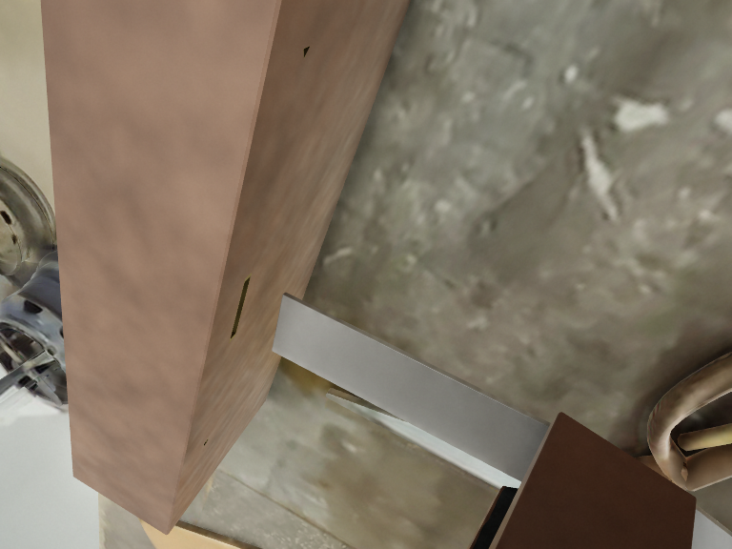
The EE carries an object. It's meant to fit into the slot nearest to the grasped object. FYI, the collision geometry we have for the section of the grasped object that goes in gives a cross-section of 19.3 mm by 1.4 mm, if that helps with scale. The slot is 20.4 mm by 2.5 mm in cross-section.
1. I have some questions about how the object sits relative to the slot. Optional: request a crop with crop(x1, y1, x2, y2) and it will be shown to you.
crop(190, 110, 610, 530)
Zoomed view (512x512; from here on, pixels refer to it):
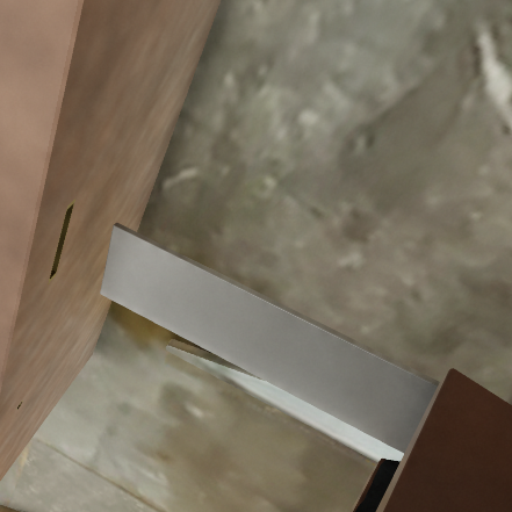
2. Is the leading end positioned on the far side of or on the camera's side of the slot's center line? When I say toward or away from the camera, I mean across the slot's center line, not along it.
Far side
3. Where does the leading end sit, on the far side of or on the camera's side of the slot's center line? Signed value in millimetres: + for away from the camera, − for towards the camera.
5.4
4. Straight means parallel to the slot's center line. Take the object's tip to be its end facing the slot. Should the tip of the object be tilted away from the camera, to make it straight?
No
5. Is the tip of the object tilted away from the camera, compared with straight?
Yes
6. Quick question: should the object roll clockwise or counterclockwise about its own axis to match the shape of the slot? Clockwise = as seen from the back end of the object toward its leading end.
Counterclockwise
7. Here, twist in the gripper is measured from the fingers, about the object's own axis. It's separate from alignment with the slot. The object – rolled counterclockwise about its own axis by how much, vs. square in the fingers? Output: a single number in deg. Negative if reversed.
-5
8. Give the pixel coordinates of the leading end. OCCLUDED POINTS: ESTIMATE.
(106, 258)
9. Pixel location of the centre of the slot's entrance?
(61, 243)
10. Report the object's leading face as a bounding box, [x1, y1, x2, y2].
[97, 222, 116, 292]
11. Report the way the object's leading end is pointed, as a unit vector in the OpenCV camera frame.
[-0.88, -0.43, 0.20]
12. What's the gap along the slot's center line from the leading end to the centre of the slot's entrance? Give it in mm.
8.1 mm
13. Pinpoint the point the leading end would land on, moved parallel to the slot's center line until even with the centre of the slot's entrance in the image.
(72, 238)
